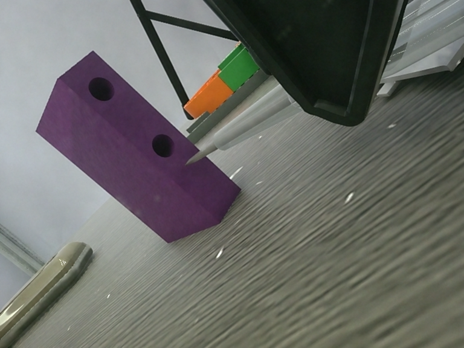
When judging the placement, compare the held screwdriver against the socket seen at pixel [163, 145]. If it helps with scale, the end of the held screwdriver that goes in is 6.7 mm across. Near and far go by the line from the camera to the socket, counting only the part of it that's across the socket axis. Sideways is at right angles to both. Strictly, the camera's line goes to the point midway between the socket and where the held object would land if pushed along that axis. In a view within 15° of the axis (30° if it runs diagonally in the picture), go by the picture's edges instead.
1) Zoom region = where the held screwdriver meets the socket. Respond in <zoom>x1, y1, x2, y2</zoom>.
<zoom>120, 130, 220, 230</zoom>
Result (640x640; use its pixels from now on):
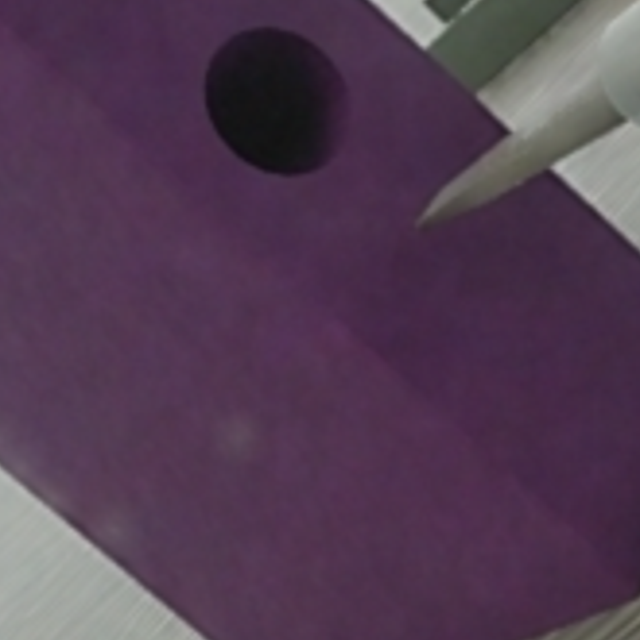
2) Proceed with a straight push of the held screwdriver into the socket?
No. Move the held screwdriver 9.7 mm toward the top of the picture and 1.6 mm to the near side. Then guide it straight in.
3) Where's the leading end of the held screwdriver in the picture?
(431, 211)
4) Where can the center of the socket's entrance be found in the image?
(279, 101)
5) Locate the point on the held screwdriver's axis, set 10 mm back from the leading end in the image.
(518, 156)
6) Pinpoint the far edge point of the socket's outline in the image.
(332, 61)
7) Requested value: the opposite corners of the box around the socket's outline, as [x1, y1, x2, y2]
[204, 27, 351, 175]
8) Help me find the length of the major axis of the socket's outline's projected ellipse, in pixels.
161 px
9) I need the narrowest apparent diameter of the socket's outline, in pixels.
134 px
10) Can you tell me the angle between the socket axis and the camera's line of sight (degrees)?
32 deg
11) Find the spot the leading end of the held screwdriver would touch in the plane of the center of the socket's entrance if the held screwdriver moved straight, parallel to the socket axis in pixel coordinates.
(409, 226)
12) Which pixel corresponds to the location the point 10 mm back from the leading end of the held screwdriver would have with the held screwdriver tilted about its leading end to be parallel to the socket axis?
(518, 150)
